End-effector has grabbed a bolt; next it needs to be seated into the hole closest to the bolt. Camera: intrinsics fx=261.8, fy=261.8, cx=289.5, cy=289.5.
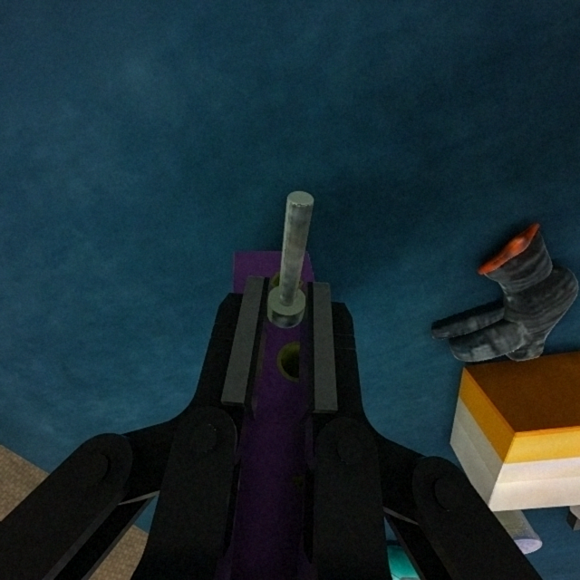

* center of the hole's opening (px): [298, 360]
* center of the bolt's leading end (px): [285, 313]
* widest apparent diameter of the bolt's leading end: 36 px
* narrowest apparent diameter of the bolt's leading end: 29 px
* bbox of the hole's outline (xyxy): [280, 345, 315, 378]
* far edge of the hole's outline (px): [301, 345]
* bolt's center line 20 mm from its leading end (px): [290, 270]
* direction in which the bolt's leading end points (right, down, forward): [-0.09, 0.64, 0.76]
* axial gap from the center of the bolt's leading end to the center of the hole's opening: 30.1 mm
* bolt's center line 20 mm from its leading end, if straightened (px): [291, 271]
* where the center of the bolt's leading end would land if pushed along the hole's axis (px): [279, 354]
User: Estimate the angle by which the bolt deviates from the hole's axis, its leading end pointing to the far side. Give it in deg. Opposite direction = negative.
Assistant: 0
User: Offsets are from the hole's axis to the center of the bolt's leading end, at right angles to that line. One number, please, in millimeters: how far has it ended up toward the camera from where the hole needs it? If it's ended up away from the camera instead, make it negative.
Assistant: -0.9 mm
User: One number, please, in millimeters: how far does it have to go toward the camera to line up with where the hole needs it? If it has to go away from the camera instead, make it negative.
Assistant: +0.9 mm
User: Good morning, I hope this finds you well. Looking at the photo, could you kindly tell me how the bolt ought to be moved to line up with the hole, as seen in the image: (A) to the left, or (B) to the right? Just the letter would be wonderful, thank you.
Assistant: B
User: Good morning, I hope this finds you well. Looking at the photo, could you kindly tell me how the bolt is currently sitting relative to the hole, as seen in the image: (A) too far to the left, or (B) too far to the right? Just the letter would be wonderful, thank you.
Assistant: A
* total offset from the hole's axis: 8.3 mm
